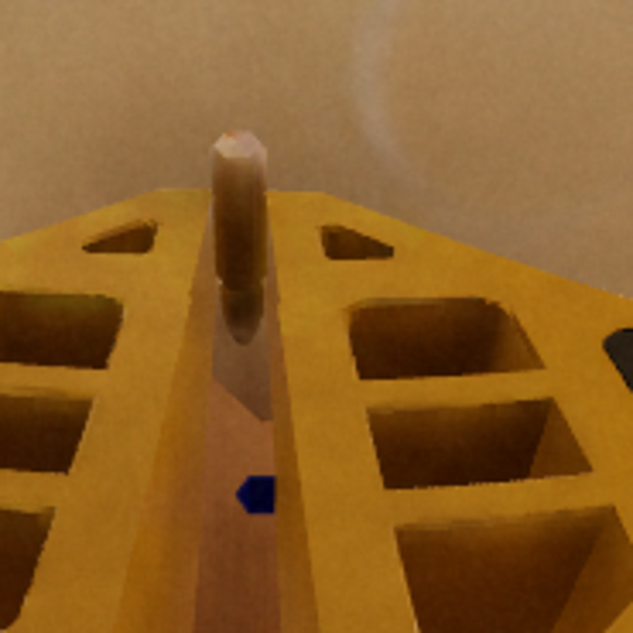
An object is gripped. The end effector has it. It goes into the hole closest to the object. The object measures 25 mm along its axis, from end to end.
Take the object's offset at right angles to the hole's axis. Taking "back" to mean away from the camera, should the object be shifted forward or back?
forward

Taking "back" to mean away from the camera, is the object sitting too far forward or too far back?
too far back

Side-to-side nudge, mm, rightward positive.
2.1 mm

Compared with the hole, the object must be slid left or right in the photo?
Right
